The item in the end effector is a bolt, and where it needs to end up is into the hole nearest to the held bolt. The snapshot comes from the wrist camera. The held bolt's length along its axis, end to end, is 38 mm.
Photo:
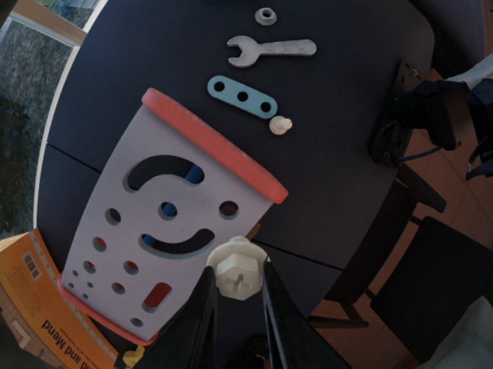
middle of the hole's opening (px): (228, 210)
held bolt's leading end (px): (238, 244)
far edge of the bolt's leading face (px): (239, 253)
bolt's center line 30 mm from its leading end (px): (238, 274)
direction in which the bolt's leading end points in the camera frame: [-0.02, -0.25, 0.97]
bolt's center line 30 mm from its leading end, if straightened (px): (241, 272)
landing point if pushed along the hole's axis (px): (236, 222)
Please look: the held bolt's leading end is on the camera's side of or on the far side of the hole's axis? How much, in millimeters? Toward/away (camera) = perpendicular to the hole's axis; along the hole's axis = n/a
far side, 9.8 mm
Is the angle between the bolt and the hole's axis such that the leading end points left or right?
right
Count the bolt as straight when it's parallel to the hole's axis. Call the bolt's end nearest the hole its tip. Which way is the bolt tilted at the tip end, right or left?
Right
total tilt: 4°
